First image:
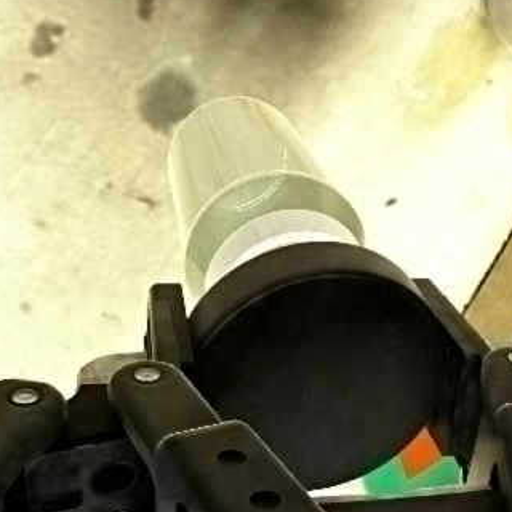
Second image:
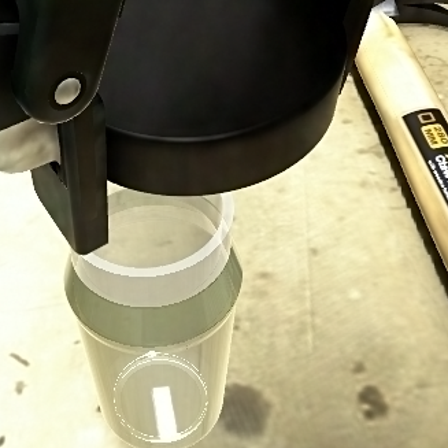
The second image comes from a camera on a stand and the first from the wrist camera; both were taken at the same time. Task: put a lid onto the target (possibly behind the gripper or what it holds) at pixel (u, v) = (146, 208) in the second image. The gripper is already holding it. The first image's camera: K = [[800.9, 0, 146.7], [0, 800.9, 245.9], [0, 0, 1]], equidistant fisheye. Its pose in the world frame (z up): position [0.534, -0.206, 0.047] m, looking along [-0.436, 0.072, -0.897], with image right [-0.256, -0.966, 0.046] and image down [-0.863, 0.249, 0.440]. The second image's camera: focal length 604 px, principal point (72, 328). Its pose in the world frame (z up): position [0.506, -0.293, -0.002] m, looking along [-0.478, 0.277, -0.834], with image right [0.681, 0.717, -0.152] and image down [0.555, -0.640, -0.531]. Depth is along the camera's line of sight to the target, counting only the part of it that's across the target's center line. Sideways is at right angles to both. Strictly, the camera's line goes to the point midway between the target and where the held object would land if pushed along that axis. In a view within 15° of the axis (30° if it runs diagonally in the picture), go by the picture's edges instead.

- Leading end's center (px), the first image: (305, 358)
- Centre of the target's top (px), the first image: (296, 310)
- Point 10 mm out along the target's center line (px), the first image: (306, 333)
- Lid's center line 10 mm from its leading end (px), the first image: (317, 389)
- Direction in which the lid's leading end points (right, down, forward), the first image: [-0.05, -0.45, 0.89]
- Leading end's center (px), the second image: (191, 99)
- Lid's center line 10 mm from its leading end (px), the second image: (192, 50)
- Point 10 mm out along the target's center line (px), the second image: (144, 177)
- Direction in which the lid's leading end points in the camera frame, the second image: [0.16, 0.54, 0.83]
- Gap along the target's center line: 3.30 cm
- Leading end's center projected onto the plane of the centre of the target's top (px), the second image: (190, 220)
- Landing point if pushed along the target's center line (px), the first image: (274, 276)
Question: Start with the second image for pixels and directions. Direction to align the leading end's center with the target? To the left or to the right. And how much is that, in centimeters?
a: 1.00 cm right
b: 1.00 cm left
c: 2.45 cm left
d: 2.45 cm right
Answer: b
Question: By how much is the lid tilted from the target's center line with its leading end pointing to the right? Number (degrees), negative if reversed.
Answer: 0.3
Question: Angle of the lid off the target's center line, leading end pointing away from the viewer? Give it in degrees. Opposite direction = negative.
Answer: -0.5
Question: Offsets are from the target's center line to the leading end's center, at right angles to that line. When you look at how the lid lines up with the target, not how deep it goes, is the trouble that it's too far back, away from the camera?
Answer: No
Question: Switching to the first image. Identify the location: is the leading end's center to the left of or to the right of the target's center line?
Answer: Left
